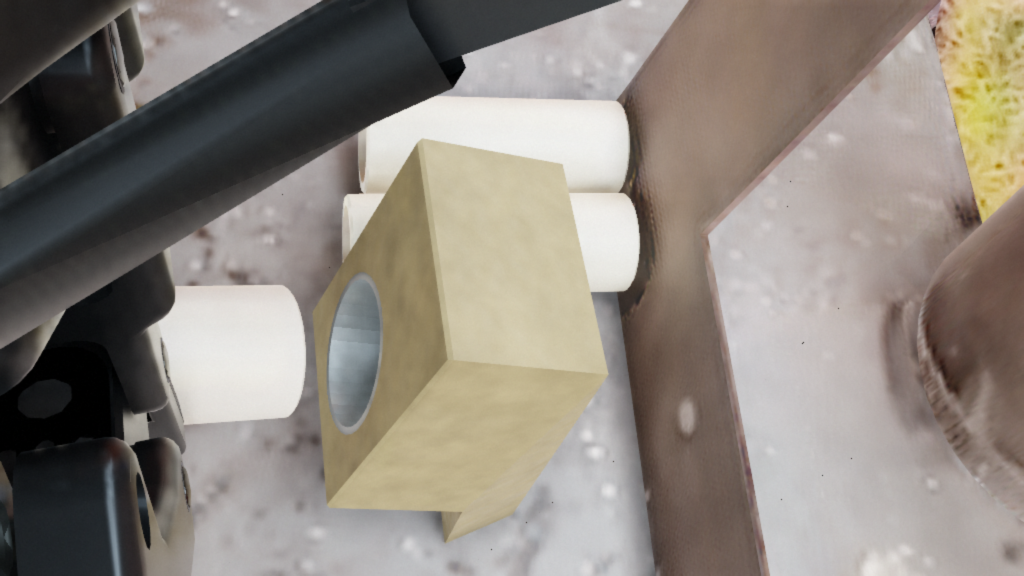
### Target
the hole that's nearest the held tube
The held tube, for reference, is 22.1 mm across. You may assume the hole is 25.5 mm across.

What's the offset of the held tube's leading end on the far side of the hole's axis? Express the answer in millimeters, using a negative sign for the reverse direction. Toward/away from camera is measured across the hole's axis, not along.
-0.5
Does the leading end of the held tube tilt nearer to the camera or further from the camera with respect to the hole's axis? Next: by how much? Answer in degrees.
Further, 3°
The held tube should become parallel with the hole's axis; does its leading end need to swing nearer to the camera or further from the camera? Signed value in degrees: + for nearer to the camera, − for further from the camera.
3
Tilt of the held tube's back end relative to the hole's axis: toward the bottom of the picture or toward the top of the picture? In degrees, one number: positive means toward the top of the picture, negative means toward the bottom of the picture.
-7
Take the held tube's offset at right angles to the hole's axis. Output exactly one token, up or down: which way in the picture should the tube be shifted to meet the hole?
up
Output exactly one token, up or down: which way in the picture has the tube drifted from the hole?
down
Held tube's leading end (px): (284, 351)
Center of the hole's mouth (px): (353, 352)
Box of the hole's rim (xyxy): [328, 279, 380, 426]
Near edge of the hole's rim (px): (379, 355)
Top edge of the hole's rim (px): (360, 279)
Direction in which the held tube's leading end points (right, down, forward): [0.87, -0.01, 0.49]
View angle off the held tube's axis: 71°
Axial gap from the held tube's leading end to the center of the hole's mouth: 12.3 mm
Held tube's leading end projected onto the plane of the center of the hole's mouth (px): (353, 357)
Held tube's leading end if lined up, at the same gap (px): (283, 346)
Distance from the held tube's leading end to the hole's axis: 0.9 mm
